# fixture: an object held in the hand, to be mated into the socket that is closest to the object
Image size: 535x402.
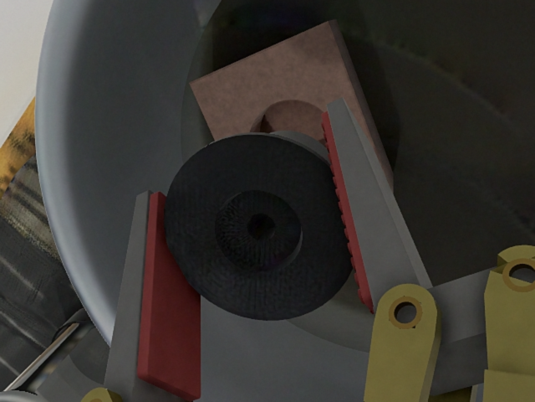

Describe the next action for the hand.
Shift the object 10 mm left and 4 mm down in the image. Then push it straight in.
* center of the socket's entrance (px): (292, 145)
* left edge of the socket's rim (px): (248, 143)
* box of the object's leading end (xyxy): [236, 130, 340, 231]
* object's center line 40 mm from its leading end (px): (261, 226)
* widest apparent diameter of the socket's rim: 92 px
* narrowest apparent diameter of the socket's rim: 88 px
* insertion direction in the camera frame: [0.22, -0.33, 0.92]
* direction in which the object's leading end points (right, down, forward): [0.21, -0.33, 0.92]
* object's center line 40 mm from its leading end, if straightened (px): (261, 226)
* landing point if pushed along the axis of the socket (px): (314, 138)
